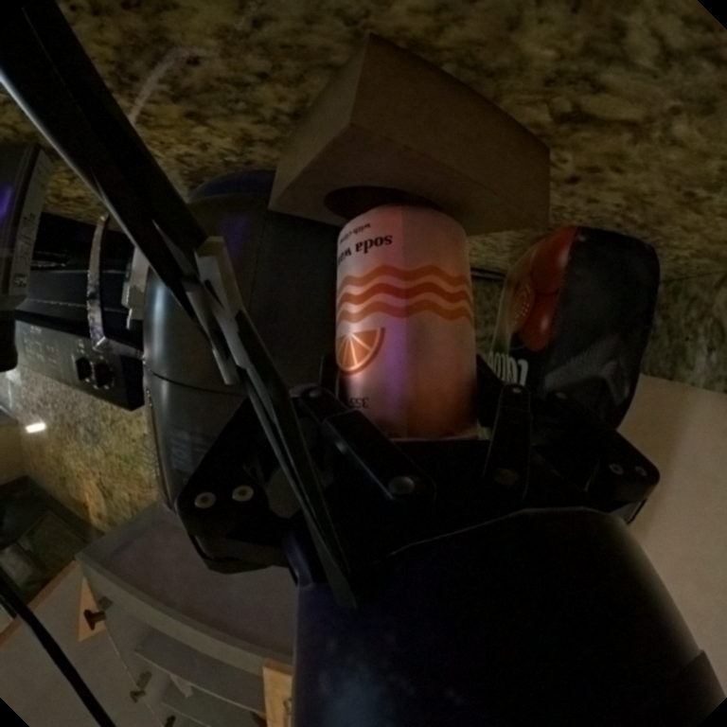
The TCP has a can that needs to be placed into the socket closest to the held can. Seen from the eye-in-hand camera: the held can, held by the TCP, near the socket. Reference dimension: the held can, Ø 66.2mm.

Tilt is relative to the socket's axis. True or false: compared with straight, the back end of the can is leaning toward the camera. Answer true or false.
true

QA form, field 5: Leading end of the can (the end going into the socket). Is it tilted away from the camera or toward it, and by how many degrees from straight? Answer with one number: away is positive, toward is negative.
13°

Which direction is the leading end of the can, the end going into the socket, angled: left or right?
left

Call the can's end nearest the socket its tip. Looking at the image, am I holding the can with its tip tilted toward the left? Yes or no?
Yes
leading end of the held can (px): (401, 225)
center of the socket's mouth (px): (385, 211)
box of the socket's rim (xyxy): [323, 185, 448, 230]
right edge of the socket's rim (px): (447, 222)
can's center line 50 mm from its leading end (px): (404, 316)
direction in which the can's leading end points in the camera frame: [0.00, -0.99, 0.11]
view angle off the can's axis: 61°
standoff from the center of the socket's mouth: 7.0 mm
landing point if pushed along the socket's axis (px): (403, 213)
